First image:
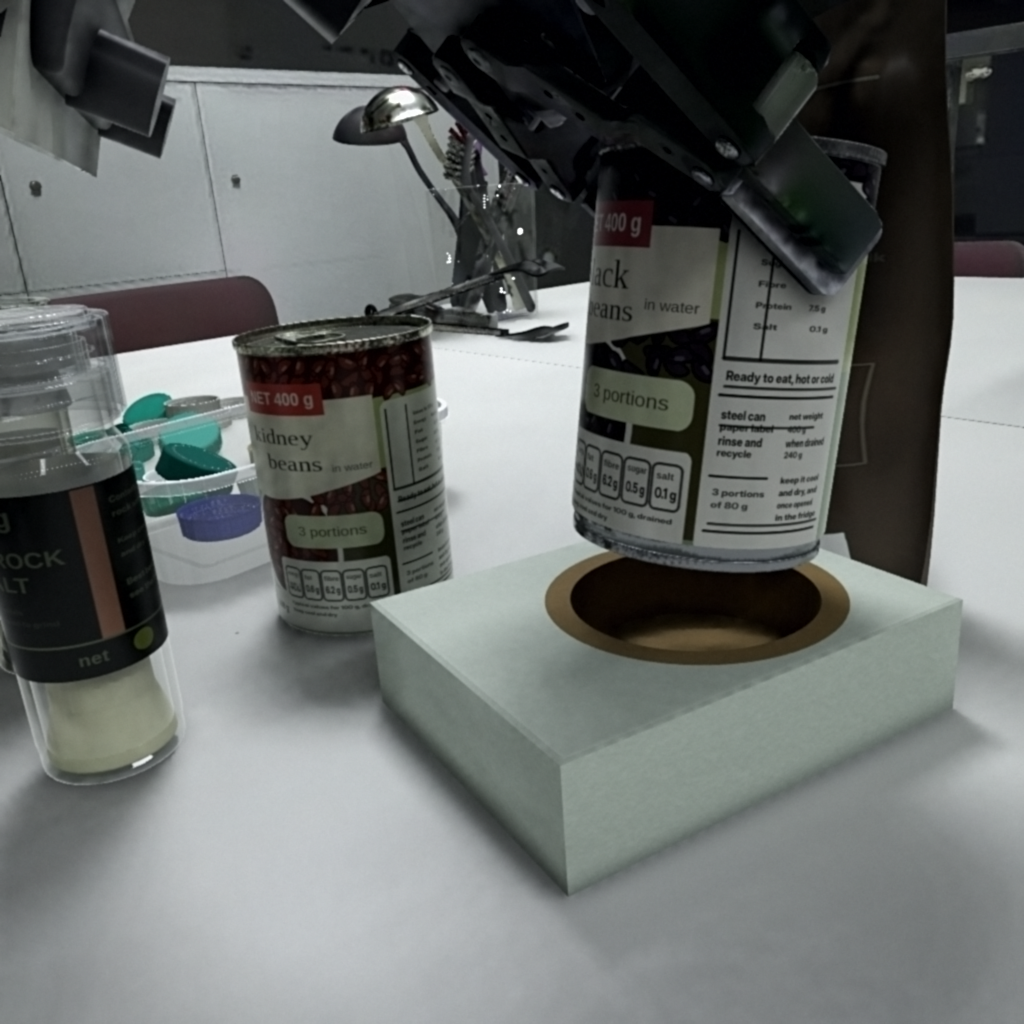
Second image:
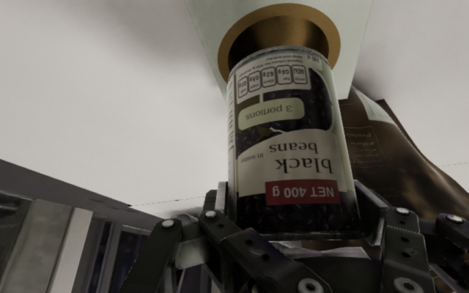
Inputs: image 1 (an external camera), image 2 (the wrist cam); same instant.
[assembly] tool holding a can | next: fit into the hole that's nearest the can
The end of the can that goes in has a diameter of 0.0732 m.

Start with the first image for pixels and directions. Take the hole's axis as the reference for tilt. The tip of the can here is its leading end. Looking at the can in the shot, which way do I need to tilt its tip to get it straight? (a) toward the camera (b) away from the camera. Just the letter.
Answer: b
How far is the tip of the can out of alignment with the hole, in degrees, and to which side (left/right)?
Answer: 7 degrees, left
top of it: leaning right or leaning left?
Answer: right
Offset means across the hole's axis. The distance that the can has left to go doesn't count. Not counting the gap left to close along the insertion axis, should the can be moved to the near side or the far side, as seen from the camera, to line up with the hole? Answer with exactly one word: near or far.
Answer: far
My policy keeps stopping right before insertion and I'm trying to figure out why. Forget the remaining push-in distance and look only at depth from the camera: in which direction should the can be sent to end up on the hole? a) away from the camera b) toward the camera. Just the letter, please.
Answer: a
